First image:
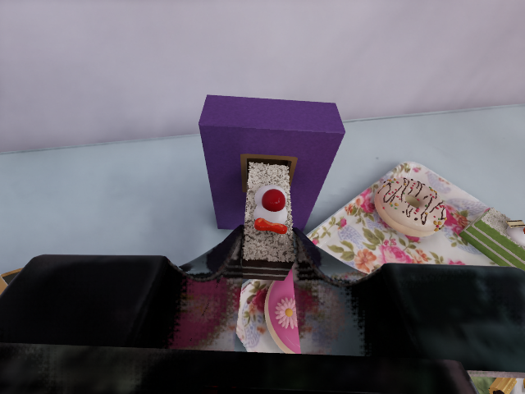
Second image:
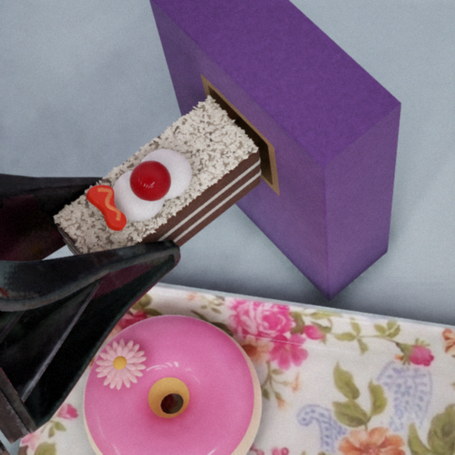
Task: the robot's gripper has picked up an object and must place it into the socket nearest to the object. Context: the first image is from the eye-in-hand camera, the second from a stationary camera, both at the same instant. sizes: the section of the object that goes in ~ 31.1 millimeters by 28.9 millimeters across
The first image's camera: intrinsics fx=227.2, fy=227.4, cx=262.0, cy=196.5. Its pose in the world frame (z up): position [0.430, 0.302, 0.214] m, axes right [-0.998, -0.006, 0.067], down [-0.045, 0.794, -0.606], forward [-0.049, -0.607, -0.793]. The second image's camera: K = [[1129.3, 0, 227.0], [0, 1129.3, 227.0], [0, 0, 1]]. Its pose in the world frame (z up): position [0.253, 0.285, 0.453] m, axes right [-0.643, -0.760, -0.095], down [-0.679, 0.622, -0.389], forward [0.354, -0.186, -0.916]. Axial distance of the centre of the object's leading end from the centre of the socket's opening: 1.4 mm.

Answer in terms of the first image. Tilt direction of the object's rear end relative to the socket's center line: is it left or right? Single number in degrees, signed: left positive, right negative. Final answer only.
+0.2
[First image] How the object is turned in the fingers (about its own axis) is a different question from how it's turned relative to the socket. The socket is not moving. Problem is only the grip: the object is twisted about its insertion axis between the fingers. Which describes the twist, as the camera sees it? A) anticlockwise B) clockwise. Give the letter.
B
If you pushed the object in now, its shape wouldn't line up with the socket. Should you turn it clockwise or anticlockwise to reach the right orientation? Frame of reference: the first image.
Turn it anticlockwise.
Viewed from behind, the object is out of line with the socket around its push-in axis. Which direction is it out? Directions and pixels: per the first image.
Clockwise
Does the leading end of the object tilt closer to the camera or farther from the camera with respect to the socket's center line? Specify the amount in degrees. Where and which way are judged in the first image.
1.3° farther
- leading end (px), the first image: (266, 177)
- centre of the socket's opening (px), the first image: (266, 176)
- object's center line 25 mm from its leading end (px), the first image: (266, 203)
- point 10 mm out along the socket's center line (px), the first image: (266, 186)
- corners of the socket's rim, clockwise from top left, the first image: (245, 157), (292, 160), (284, 191), (245, 189)
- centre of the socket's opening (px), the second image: (241, 136)
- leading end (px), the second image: (237, 138)
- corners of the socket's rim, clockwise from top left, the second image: (207, 84), (267, 143), (273, 186), (217, 130)
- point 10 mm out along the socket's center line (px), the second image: (220, 153)
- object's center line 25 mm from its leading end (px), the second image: (184, 179)
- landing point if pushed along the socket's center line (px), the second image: (240, 135)
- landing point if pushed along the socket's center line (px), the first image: (266, 176)
